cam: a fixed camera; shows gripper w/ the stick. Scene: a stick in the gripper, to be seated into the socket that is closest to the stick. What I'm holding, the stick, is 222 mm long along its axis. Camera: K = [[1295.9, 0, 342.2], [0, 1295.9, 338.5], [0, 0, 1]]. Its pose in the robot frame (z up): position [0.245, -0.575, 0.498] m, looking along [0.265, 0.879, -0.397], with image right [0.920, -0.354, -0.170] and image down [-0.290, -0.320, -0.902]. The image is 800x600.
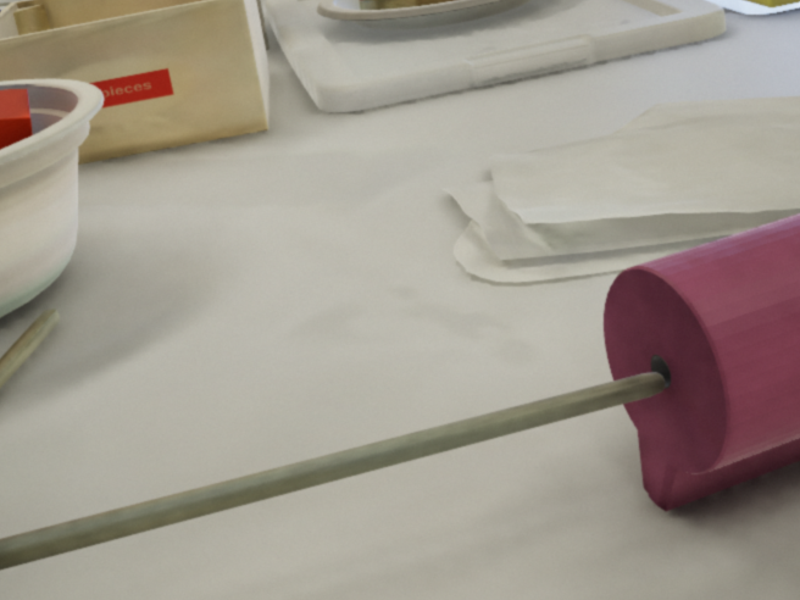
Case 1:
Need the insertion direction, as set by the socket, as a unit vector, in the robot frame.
[1.00, 0.00, 0.00]

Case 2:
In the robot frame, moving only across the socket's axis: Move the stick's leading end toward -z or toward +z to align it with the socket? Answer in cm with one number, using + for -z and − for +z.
-0.1

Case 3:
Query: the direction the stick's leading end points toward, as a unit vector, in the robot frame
[1.00, -0.09, -0.04]

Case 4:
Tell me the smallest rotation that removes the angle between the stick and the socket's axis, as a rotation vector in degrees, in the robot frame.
[0, -2, 5]

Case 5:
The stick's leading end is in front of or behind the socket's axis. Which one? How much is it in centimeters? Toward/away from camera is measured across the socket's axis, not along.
0.0 cm

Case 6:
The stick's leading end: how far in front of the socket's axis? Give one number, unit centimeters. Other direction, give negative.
0.0

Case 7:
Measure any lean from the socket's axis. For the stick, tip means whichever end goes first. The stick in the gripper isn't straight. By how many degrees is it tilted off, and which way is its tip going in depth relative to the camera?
3°, tip toward the camera

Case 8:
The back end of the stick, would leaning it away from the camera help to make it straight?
No

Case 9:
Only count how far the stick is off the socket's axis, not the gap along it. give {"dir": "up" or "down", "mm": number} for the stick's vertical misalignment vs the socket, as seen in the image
{"dir": "down", "mm": 2}

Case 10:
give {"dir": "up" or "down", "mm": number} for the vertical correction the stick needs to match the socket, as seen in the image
{"dir": "up", "mm": 2}

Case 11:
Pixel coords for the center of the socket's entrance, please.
[660, 371]

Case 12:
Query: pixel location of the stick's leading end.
[661, 381]

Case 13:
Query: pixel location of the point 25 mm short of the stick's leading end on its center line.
[538, 413]

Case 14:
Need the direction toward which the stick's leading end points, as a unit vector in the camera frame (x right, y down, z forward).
[0.95, -0.23, 0.20]

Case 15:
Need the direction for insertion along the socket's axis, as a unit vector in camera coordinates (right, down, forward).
[0.92, -0.29, 0.27]

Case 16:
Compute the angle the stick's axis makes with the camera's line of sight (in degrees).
65

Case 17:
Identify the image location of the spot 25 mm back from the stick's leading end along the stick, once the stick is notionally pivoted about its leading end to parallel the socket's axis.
[544, 422]

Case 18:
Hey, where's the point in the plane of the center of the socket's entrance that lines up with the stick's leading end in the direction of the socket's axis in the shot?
[665, 379]
